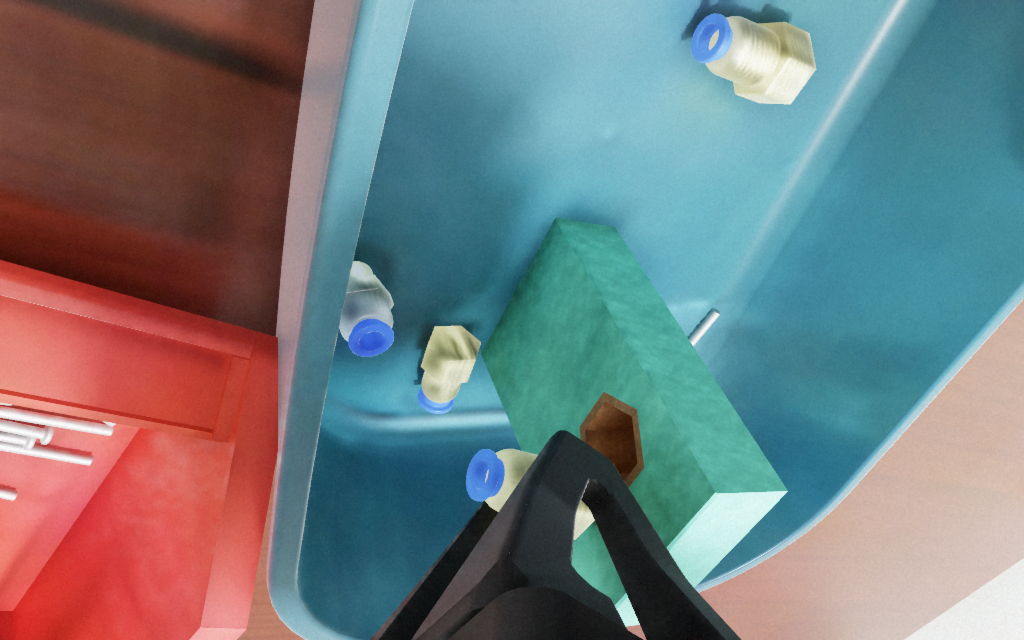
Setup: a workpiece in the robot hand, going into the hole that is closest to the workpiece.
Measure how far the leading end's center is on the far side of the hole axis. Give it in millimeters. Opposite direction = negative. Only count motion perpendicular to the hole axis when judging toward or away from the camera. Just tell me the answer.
-1
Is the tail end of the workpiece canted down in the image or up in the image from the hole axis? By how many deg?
up, 11°
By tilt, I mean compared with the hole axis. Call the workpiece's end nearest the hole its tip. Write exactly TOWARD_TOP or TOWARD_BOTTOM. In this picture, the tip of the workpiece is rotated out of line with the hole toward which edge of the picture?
TOWARD_BOTTOM
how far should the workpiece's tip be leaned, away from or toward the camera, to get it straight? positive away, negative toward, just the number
-3°
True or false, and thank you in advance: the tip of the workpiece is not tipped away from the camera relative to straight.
False
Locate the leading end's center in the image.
[578, 496]
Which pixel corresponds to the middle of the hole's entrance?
[610, 446]
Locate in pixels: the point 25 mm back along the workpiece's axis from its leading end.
[482, 475]
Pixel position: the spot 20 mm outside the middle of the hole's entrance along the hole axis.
[535, 445]
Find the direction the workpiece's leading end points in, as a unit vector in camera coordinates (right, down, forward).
[0.81, 0.28, 0.51]
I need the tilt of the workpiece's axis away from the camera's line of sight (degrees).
52°
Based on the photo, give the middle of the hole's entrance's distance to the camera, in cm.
19.5 cm
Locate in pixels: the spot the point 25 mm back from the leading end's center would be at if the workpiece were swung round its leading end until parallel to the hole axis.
[477, 500]
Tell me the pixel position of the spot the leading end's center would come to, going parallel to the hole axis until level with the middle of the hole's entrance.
[614, 495]
